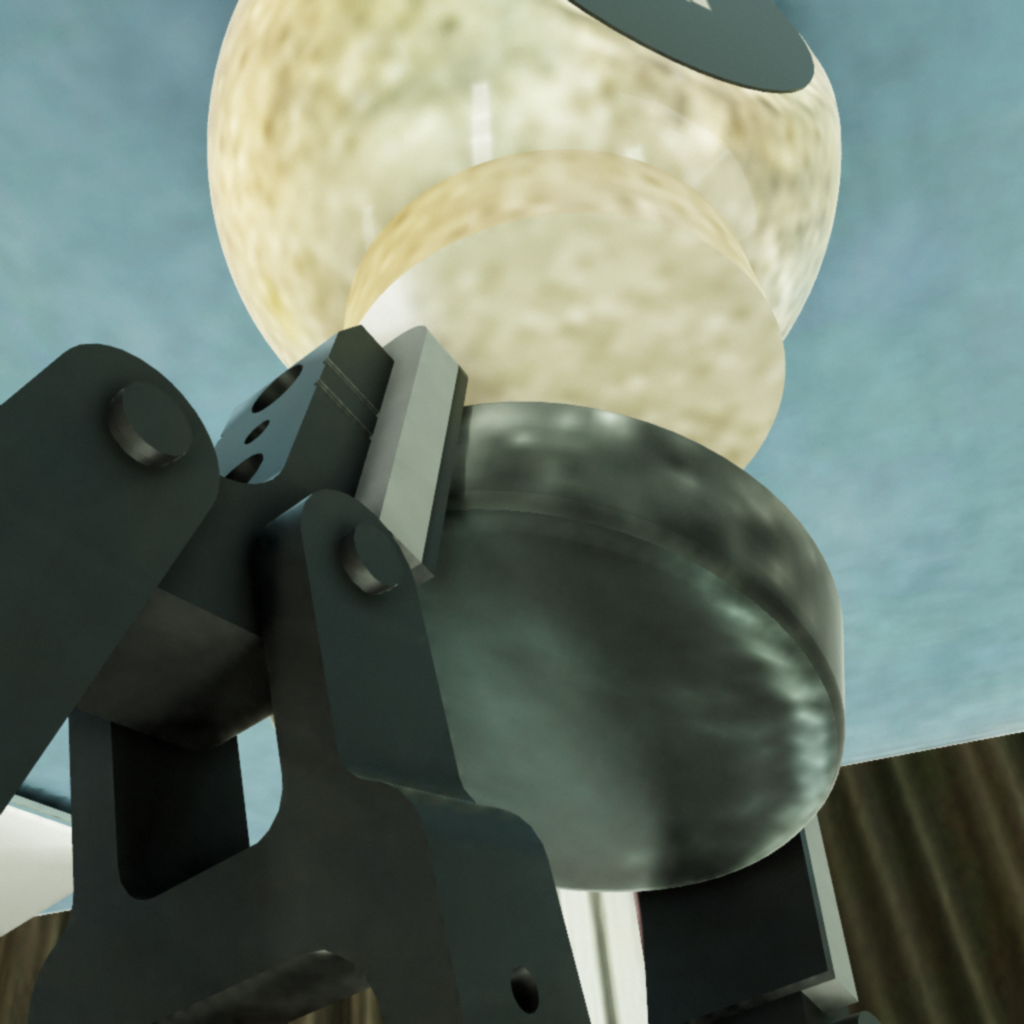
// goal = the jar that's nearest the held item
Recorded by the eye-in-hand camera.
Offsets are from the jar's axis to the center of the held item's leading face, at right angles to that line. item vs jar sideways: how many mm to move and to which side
4.1 mm, right
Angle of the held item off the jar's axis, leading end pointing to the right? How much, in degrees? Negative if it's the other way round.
+15
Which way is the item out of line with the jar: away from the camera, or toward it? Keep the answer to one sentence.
It is out of line away from the camera.
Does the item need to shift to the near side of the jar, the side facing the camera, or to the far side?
near
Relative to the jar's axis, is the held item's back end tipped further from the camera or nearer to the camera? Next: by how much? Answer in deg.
nearer, 8 degrees
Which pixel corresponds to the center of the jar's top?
[561, 409]
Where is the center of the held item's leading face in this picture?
[558, 623]
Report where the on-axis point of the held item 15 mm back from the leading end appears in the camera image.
[535, 723]
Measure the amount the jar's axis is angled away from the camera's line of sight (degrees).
42 degrees
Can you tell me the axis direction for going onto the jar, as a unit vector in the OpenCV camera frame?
[-0.08, -0.73, 0.68]
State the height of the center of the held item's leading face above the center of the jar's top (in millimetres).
20.3 mm
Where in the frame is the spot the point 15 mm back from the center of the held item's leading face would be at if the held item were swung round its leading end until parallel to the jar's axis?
[573, 732]
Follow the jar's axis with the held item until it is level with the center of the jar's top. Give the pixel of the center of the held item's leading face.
[542, 499]
